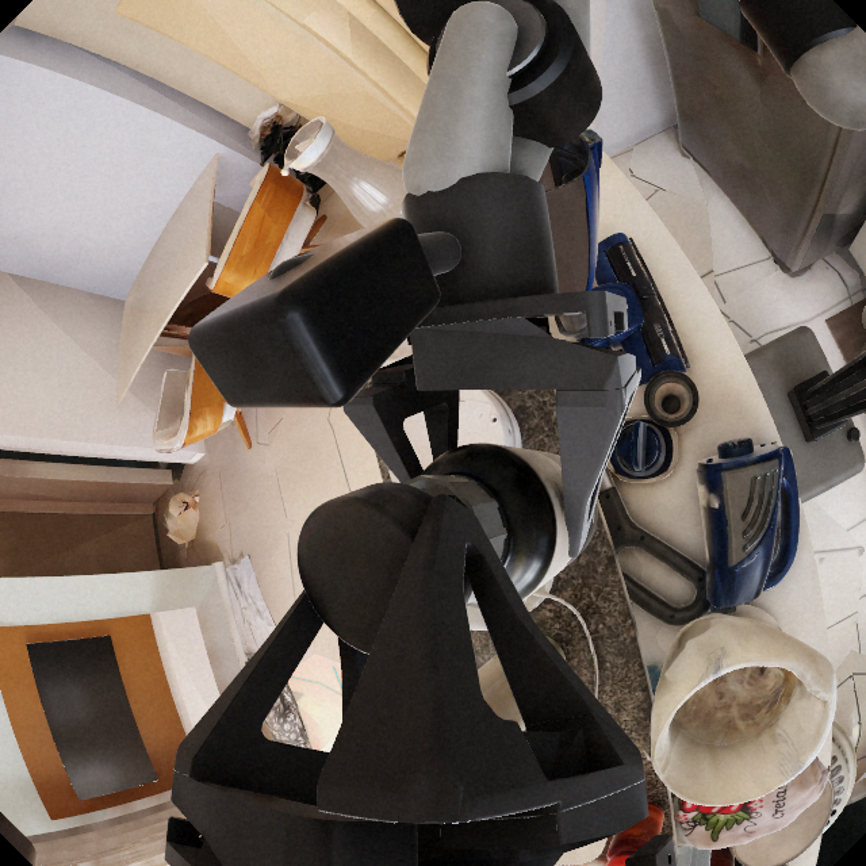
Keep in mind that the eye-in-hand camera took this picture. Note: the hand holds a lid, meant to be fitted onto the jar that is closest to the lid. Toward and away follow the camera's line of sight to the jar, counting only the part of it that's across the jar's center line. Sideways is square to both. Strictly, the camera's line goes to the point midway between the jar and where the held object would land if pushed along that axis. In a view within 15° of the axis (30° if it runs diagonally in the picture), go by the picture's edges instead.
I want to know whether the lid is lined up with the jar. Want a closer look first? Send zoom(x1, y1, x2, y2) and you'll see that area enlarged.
zoom(260, 460, 500, 700)
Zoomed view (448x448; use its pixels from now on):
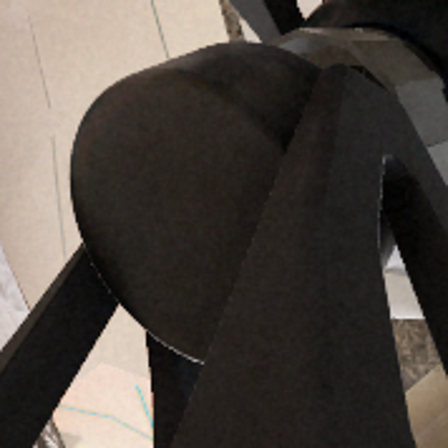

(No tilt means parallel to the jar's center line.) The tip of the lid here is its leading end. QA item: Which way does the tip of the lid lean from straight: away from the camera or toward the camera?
The tip leans 3° away from the camera.

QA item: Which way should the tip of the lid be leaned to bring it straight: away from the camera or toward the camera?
The tip should be leaned 3° toward the camera.

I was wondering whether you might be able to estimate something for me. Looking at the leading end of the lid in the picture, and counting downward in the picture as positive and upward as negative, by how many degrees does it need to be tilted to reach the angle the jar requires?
+13°

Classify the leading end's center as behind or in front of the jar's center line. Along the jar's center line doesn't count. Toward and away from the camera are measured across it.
behind

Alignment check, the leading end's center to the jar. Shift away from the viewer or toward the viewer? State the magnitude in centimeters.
0.2 cm toward
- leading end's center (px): [263, 182]
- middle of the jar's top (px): [305, 150]
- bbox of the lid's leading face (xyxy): [148, 39, 403, 310]
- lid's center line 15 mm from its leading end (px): [211, 219]
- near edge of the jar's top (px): [410, 122]
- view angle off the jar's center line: 36°
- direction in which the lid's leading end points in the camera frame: [0.44, -0.10, 0.89]
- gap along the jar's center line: 1.1 cm
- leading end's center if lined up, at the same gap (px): [267, 159]
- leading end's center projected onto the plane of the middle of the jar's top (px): [302, 172]
